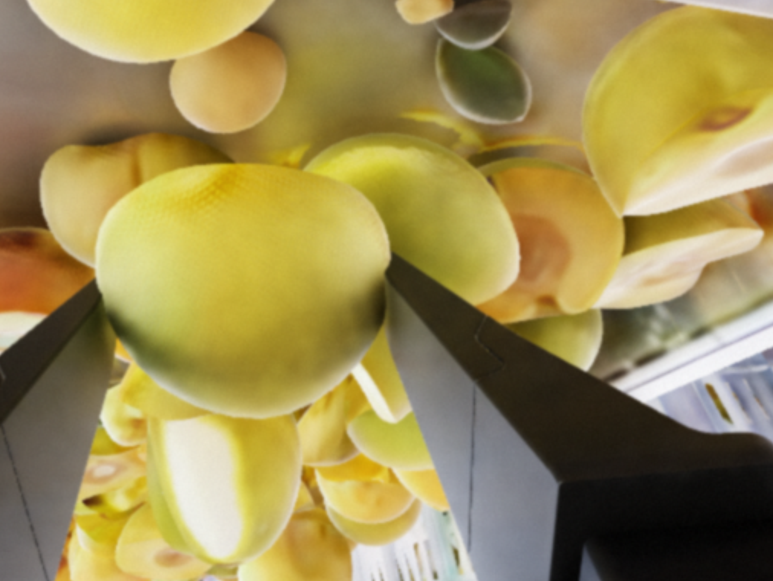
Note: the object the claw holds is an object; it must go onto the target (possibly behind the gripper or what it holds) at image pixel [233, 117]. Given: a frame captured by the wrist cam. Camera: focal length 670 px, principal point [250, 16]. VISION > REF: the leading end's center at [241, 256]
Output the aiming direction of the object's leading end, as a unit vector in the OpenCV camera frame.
[-0.05, -0.50, 0.86]
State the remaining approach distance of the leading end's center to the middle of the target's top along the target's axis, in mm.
32.8 mm
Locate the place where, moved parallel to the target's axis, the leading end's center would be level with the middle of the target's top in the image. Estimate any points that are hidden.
[227, 133]
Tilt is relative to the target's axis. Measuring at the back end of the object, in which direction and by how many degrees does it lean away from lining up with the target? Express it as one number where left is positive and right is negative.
+3°
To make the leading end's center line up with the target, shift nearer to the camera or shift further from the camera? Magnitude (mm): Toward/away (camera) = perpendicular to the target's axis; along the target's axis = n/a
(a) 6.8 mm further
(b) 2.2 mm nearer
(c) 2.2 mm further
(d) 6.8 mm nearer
d
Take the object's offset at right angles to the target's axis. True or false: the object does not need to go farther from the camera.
True
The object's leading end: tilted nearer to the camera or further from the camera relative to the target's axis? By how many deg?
further, 16°
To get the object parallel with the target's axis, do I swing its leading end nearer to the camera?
yes
